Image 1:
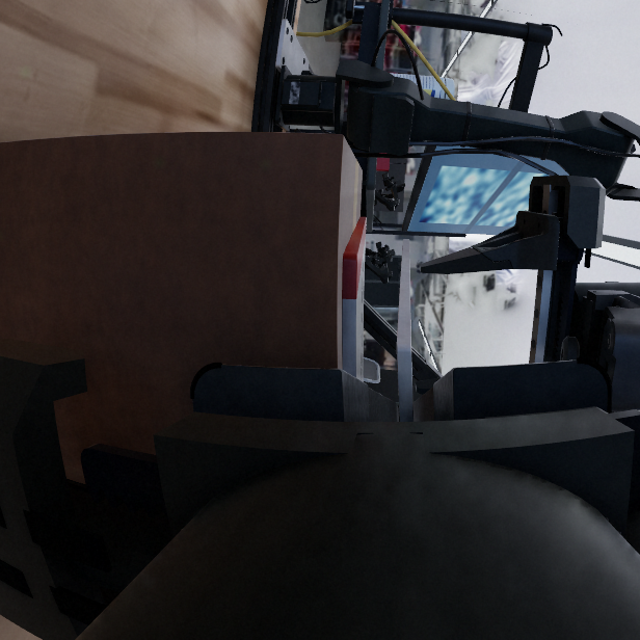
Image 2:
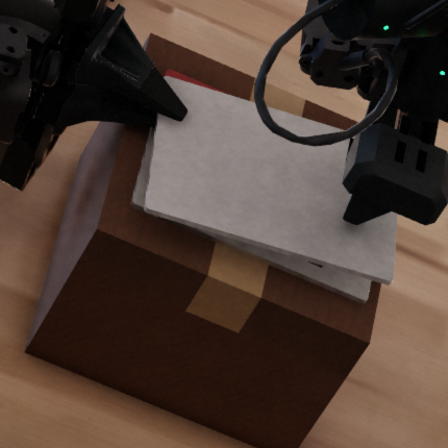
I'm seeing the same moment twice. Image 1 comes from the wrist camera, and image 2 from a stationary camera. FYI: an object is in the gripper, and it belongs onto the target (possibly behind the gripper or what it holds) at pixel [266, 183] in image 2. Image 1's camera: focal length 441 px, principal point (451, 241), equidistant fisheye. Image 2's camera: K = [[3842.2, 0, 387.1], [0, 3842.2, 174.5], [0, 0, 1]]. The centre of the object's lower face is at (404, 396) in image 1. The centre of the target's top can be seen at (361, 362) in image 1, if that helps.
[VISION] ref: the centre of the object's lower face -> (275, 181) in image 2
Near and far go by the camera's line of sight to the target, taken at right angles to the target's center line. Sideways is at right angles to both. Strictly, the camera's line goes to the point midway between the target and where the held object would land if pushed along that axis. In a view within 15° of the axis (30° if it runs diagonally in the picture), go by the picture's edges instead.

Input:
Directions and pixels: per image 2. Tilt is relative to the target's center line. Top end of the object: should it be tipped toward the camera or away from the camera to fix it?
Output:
toward

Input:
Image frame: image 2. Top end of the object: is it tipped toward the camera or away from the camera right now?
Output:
away

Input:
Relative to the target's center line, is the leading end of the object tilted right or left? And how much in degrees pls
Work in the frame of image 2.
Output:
5 degrees right

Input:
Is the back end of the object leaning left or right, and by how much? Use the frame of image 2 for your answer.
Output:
Left, 5°

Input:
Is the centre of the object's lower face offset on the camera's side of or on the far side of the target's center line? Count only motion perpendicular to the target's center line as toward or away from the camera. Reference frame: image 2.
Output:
Camera's side

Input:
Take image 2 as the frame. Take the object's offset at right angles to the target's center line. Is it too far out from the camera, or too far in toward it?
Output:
Too far in toward the camera, 17 mm.

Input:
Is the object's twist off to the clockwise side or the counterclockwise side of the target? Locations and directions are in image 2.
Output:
counterclockwise

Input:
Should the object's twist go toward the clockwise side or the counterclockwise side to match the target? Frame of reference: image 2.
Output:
clockwise
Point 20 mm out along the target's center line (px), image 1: (403, 363)
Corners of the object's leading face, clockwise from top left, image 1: (403, 238), (407, 414), (413, 609), (396, 346)
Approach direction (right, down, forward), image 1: [-0.98, -0.04, -0.18]
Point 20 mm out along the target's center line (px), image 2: (278, 163)
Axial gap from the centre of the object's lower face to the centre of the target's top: 21 mm
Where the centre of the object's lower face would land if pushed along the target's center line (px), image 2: (261, 202)
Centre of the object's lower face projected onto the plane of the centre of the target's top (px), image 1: (361, 395)
